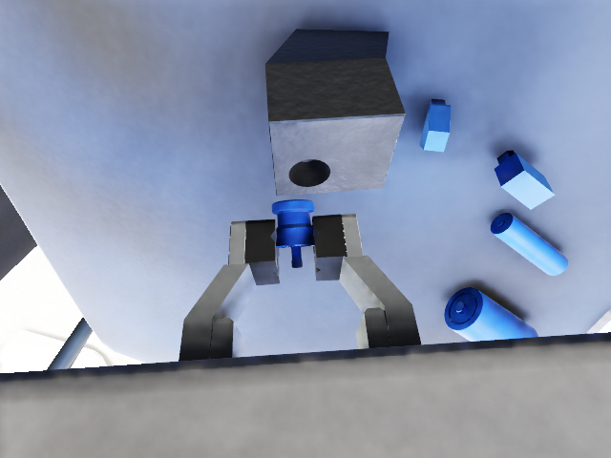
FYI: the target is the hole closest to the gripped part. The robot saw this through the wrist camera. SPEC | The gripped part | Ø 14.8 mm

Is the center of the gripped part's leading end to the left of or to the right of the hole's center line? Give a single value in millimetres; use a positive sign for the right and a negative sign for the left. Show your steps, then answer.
Leading end at x=292, y=202, hole at x=309, y=173
Gap along the axis ≈ 16.9 mm
Pushed straight in, it lands at x=289, y=165
Its miss has a component of 19.2 px to the left
Scale that way ≈ 2.65 px/mm
Offset = 19.2 / 2.65 = 7.2 mm
=> -7.2
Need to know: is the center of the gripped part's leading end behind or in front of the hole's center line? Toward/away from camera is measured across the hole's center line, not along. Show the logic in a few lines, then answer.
Leading end at x=292, y=202, hole at x=309, y=173
Gap along the axis ≈ 16.9 mm
Pushed straight in, it lands at x=289, y=165
Its miss has a component of 10.1 px toward the viewer
Scale that way ≈ 1.76 px/mm
Offset = 10.1 / 1.76 = 5.7 mm
=> In front
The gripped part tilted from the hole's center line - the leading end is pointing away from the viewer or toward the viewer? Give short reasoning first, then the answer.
If it were straight, the gripped part would be seen about 54° from end-on
It's seen about 81° from end-on
Its back end leans 81 - 54 = 27° away from the viewer, so its leading end points toward the viewer
=> Toward
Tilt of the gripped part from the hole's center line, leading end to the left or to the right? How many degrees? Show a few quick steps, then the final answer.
Leading end at x=292, y=202
20 mm back along its center line: x=296, y=260
If it were straight, that would be at x=297, y=254
The difference has a component of 2.7 px to the left
At about 3.04 px/mm, that's 2.7 / 3.04 = 0.9 mm
Its back end leans asin(0.9 / 20) = 3° that way, so its leading end points to the right
=> 3 deg right
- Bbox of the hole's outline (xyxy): [288, 159, 330, 186]
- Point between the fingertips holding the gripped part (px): x=294, y=223
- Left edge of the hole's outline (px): x=288, y=176
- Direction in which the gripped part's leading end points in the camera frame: [-0.07, -0.99, 0.08]
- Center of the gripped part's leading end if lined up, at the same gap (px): x=314, y=209
